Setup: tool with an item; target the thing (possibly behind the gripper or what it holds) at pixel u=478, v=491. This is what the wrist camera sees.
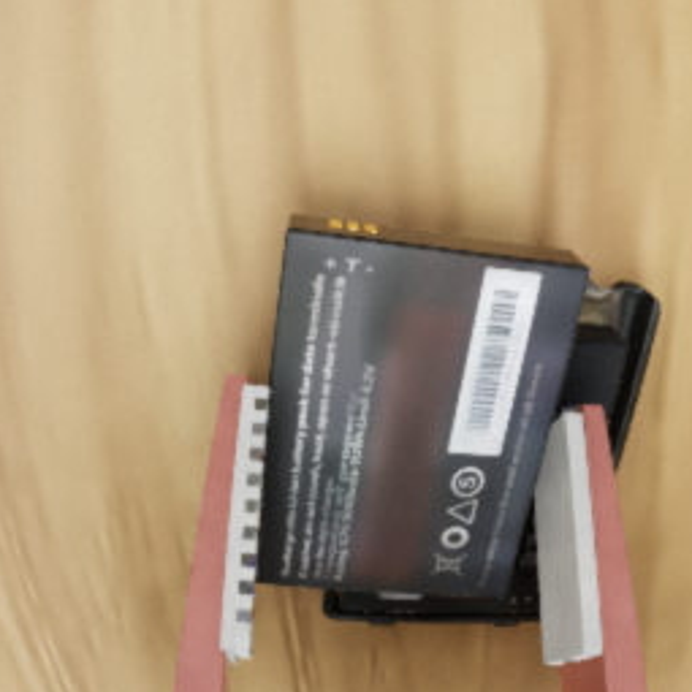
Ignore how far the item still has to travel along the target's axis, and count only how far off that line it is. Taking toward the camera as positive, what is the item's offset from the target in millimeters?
24.8 mm
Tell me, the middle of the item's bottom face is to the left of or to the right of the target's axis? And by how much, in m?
0.0095 m left
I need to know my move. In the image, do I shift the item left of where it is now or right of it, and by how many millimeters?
Right of it, 9.5 mm
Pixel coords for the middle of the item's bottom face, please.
x=403, y=414
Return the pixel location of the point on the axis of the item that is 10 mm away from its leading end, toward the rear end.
x=409, y=442
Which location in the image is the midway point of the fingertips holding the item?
x=411, y=420
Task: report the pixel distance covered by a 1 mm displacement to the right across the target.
5.0
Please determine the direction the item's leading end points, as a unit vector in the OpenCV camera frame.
[-0.16, -0.26, 0.95]
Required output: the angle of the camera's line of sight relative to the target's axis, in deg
37
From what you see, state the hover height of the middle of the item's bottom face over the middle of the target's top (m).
0.0046
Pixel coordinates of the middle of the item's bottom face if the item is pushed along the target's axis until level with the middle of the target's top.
x=400, y=402
